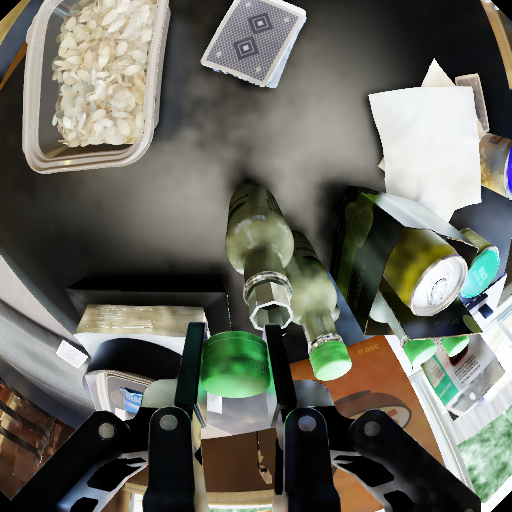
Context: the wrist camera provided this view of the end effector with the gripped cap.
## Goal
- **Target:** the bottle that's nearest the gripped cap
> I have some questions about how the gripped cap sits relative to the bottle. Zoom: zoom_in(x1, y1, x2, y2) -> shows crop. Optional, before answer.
zoom_in(120, 240, 310, 430)
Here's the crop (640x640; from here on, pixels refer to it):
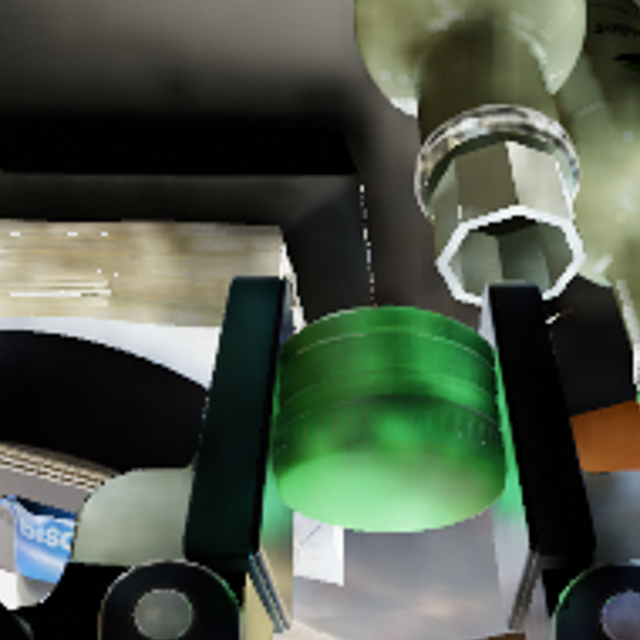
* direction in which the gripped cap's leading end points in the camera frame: [-0.06, -0.59, 0.81]
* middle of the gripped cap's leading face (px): (387, 362)
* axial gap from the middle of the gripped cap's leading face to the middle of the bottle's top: 19 mm

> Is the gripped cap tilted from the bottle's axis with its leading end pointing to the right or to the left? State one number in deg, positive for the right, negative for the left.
0.7
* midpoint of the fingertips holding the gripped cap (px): (386, 328)
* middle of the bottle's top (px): (512, 261)
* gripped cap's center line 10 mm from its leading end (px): (388, 437)
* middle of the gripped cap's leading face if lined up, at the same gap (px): (530, 371)
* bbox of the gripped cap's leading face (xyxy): [277, 298, 496, 413]
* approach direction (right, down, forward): [-0.07, -0.51, 0.85]

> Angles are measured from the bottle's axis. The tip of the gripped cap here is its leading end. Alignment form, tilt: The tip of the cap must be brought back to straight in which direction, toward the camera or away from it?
The tip must be brought back 5.1° away from the camera.
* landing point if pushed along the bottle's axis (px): (386, 248)

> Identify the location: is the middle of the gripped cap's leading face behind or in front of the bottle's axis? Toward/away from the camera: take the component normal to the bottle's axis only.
in front

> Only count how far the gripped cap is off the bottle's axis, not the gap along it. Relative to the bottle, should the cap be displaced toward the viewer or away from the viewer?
Away from the viewer
